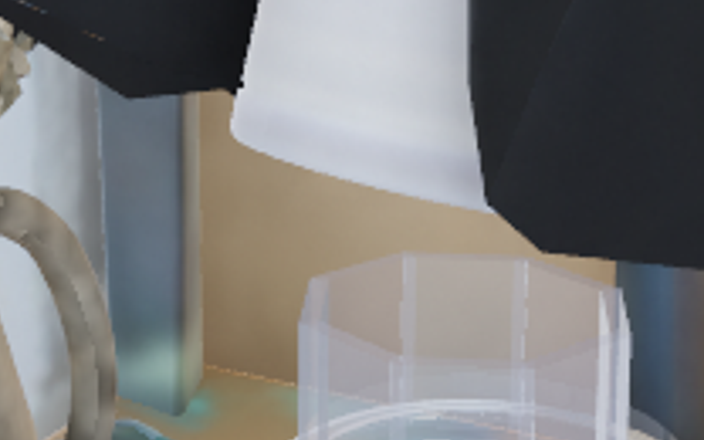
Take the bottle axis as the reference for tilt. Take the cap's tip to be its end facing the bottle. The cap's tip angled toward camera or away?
toward
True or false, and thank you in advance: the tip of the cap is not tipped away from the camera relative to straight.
True
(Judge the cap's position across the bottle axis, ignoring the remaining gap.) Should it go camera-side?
No.
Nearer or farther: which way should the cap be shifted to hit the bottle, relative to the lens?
Farther
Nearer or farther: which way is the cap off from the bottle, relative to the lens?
Nearer
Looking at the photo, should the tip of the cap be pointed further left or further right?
It should be pointed further right.
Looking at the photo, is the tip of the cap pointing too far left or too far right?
It's pointing too far left.
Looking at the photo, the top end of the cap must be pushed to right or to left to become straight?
left
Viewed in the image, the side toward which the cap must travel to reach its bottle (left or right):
Right
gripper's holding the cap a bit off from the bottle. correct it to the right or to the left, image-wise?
to the right
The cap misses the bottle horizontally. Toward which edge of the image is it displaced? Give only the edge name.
left
